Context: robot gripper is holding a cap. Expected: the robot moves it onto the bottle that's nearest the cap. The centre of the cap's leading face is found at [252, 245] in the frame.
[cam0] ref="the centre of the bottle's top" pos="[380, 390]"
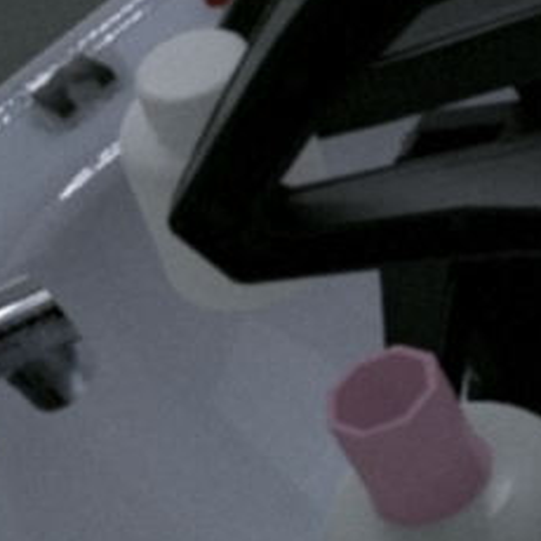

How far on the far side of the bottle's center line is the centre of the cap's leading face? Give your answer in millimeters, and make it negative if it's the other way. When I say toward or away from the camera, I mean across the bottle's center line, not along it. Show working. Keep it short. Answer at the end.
Bottom at [252, 245], bottle at [380, 390]
Gap along the axis ≈ 33.1 mm
Pushed straight on, it lands at [352, 412]
Its miss has a component of 5.3 px closer to the camera
Scale that way ≈ 4.31 px/mm
Offset = 5.3 / 4.31 = 1.2 mm
=> -1.2
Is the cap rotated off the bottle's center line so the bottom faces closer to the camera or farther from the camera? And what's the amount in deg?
Farther, 10 degrees
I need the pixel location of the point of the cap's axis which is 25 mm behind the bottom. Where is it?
[200, 94]
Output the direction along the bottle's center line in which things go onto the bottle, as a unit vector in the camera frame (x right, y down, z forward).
[0.47, 0.66, 0.59]
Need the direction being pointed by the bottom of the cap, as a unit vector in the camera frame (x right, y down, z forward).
[0.27, 0.62, 0.73]
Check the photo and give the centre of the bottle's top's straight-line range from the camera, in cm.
21.1 cm
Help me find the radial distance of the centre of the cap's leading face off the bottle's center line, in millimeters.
5.3 mm
